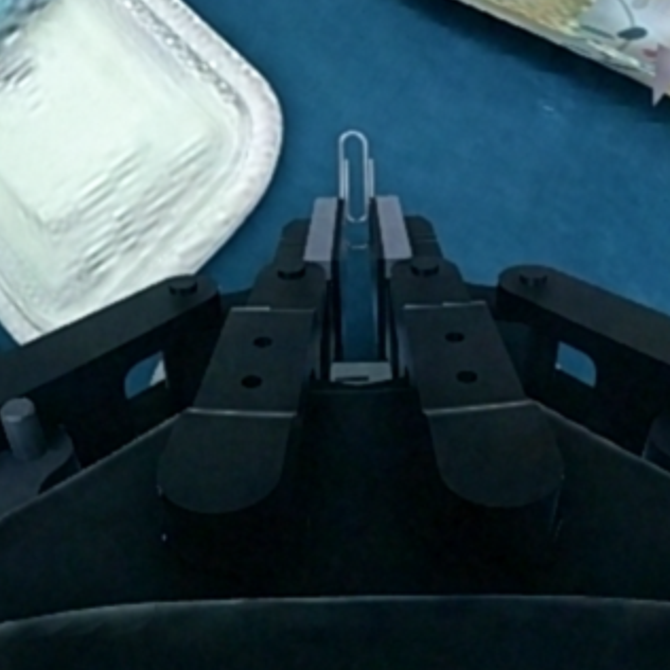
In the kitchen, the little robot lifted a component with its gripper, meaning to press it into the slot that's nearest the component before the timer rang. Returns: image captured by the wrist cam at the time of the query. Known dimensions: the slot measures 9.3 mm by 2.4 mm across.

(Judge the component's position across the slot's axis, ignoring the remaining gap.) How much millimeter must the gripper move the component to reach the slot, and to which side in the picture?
2.1 mm to the left
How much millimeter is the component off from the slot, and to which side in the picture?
2.1 mm to the right
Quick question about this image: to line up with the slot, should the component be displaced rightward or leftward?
It should be displaced leftward.
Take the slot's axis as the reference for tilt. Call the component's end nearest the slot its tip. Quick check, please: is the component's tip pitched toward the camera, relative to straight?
Yes
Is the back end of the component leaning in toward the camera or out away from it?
away
